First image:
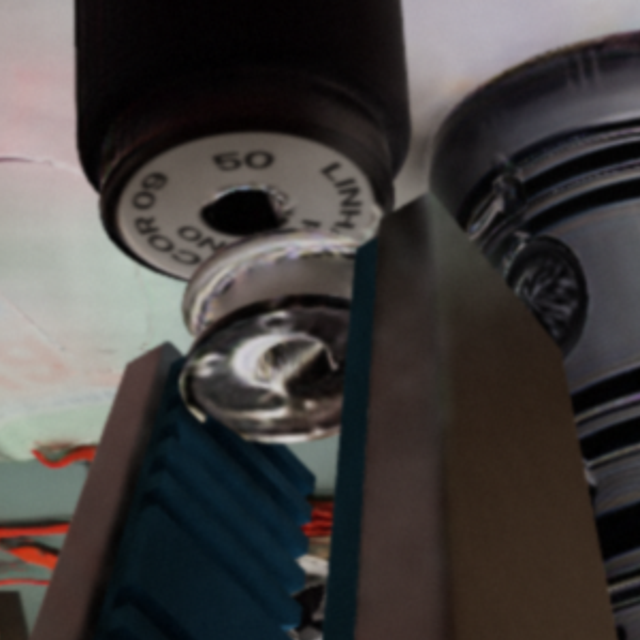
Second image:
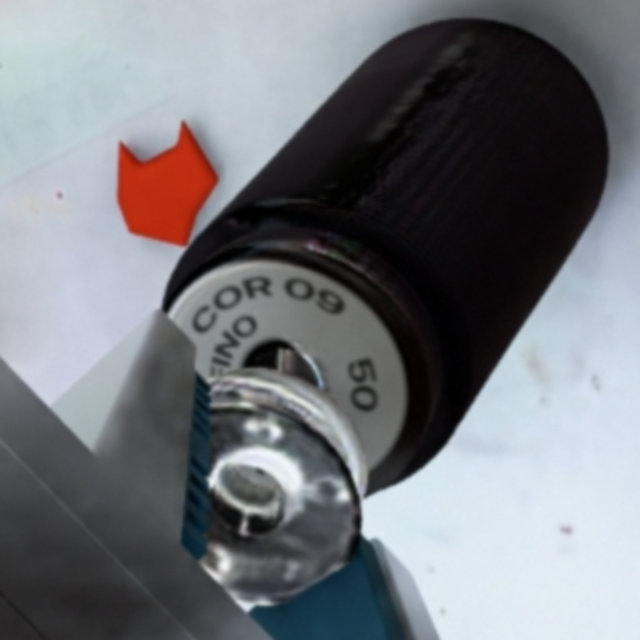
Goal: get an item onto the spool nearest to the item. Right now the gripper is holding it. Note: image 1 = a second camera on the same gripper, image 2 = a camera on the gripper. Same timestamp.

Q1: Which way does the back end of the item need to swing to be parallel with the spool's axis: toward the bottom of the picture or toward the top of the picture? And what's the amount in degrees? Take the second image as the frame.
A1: up, 2 degrees

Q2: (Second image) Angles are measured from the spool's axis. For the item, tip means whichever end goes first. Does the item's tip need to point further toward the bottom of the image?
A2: Yes

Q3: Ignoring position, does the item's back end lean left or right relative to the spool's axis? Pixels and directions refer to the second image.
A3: right

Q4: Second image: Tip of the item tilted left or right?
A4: Left

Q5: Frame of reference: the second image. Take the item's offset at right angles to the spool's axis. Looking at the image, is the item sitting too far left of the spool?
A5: No

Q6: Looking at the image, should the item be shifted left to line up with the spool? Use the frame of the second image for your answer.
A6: Yes

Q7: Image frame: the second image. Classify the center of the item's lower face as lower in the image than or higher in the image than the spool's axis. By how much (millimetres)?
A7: lower, 3.4 mm

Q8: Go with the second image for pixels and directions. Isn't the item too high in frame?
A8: No
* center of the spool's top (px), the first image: (247, 211)
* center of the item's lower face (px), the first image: (286, 297)
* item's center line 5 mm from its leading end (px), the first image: (291, 338)
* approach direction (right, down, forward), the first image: [-0.02, -0.75, 0.67]
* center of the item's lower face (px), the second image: (264, 458)
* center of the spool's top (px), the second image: (284, 382)
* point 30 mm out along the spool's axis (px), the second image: (179, 511)
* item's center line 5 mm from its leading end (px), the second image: (255, 483)
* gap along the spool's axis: 11.5 mm
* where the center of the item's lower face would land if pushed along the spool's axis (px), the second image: (298, 413)
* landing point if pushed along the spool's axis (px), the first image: (281, 202)
